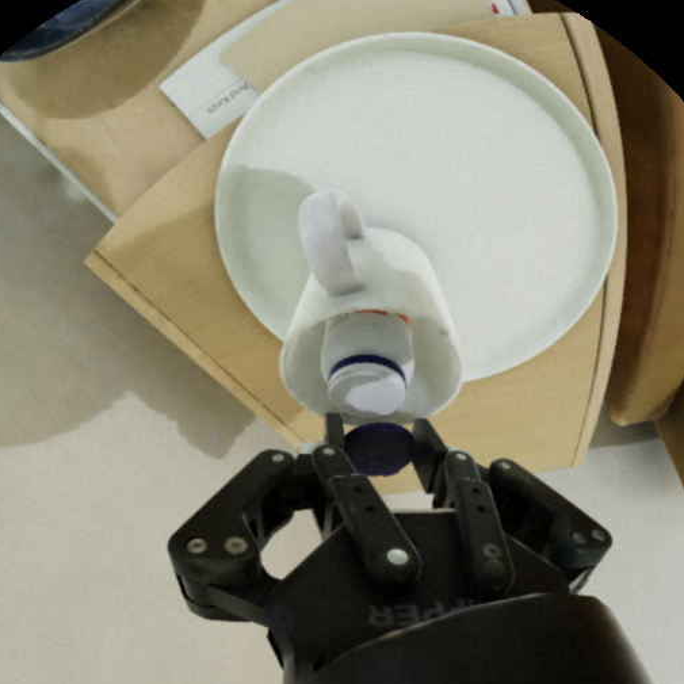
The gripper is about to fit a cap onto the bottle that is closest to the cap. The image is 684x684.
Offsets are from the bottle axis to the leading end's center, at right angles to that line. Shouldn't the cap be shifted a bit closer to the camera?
Yes
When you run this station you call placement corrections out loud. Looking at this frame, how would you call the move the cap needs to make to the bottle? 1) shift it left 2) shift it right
1
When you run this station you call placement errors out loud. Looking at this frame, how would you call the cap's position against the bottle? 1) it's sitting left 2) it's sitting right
2
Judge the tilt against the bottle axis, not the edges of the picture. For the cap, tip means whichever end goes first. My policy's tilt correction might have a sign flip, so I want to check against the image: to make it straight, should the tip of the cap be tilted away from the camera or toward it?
The tip should be tilted toward the camera.
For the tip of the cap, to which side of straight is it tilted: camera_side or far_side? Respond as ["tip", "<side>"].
["tip", "far_side"]
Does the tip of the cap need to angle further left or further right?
Further right
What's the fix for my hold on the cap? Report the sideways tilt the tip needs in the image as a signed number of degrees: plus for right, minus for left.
6°
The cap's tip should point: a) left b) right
b
